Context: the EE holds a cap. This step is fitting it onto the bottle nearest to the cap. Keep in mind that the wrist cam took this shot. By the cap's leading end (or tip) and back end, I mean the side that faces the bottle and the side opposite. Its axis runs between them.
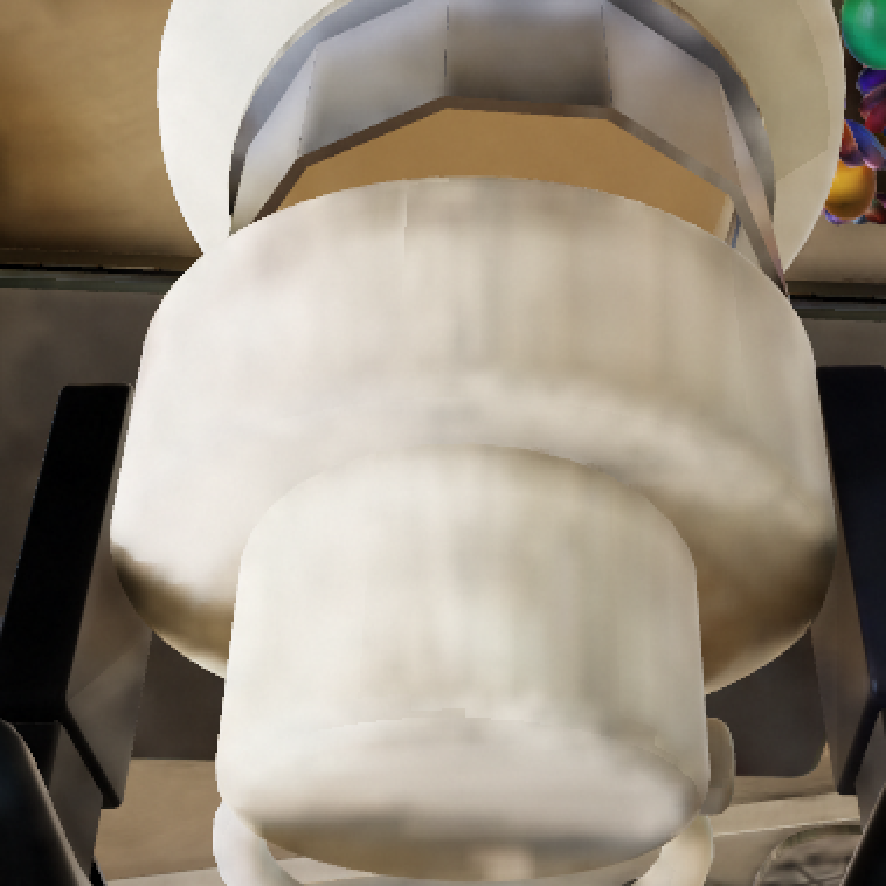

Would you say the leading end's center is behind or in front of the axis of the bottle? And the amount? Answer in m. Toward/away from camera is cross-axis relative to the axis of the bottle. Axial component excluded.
in front, 0.0005 m
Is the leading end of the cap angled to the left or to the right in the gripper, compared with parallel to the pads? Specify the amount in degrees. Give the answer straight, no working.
right, 1°
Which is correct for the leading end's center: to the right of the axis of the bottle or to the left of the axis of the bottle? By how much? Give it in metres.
left, 0.0025 m
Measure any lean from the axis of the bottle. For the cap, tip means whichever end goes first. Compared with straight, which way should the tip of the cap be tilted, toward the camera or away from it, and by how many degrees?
Away from the camera, 13°
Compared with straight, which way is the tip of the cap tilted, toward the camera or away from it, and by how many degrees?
Toward the camera, 13°
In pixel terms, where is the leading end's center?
(478, 397)
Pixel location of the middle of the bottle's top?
(502, 343)
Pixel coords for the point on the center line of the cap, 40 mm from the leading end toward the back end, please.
(470, 758)
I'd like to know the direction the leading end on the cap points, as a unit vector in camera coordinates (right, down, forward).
[0.01, -0.83, 0.56]
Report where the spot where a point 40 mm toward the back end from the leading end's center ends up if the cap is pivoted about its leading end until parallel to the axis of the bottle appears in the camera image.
(474, 709)
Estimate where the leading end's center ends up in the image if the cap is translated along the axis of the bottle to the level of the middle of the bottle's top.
(479, 340)
